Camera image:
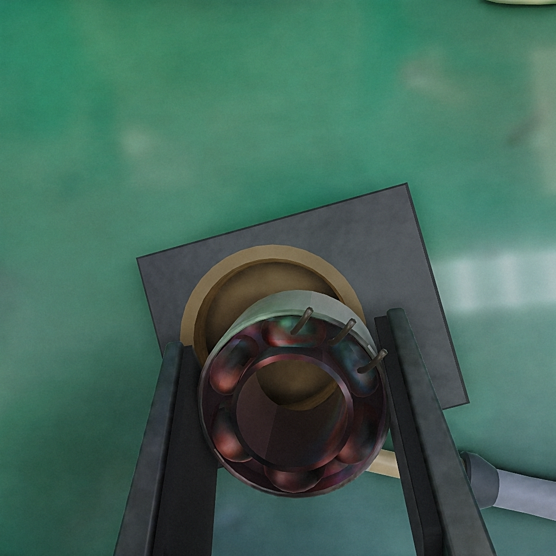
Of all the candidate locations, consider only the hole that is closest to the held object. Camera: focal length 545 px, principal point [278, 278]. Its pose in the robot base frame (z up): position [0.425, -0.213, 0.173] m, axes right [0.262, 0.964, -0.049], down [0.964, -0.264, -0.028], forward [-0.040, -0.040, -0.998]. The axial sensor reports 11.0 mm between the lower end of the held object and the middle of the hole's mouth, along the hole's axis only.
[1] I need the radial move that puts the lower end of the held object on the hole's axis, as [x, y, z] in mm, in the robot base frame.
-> [-9.3, -5.9, 0.0]
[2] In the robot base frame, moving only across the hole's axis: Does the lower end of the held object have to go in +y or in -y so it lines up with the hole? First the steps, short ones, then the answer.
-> Move right ≈ -8.1 mm, along [0.26, 0.96, 0.00]
Move down in the image ≈ -7.4 mm, along [0.96, -0.26, 0.00]
y: -8.1 × 0.96 + -7.4 × -0.26 = -5.9 mm
So: -y
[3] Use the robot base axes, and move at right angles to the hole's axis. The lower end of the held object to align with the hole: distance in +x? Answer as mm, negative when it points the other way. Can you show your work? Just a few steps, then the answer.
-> Move right ≈ -8.1 mm, along [0.26, 0.96, 0.00]
Move down in the image ≈ -7.4 mm, along [0.96, -0.26, 0.00]
x: -8.1 × 0.26 + -7.4 × 0.96 = -9.2 mm
So: -9.2
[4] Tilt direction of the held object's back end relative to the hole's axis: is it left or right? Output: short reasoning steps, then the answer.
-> Leading end at [298, 367]
30 mm back along its center line: [293, 403]
If it were straight, that would be at [297, 384]
The difference has a component of 4.3 px left
At about 4.29 px/mm, that's 4.3 / 4.29 = 1.0 mm
Its back end leans asin(1.0 / 30) = 2° that way, so its leading end points right
So: Left
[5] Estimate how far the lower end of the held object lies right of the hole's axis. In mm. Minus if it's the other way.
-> 8.1
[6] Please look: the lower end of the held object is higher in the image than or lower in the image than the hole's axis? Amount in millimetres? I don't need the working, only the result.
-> Lower, 7.4 mm
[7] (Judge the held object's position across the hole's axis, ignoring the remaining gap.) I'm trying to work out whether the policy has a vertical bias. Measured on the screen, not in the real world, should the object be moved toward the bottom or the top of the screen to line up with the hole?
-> Top
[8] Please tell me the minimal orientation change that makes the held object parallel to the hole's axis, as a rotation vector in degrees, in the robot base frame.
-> [-4, -7, 0]
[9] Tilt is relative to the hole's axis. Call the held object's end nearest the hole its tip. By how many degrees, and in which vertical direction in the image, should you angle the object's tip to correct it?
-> 8° down
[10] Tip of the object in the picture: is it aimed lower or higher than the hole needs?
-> higher
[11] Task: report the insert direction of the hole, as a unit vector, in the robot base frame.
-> [0.00, 0.00, -1.00]
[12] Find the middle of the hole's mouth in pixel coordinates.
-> [272, 338]
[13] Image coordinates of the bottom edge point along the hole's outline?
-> [272, 419]
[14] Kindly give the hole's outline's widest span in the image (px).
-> 161 px
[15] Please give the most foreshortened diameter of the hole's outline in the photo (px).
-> 158 px
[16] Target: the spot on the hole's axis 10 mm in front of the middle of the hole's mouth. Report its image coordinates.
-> [270, 341]
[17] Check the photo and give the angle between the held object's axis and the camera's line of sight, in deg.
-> 16°
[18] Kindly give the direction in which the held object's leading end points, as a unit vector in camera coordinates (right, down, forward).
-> [0.08, -0.12, 0.99]
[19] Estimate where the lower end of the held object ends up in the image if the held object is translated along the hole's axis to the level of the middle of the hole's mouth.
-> [299, 362]
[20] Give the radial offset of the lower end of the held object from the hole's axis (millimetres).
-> 11.0 mm
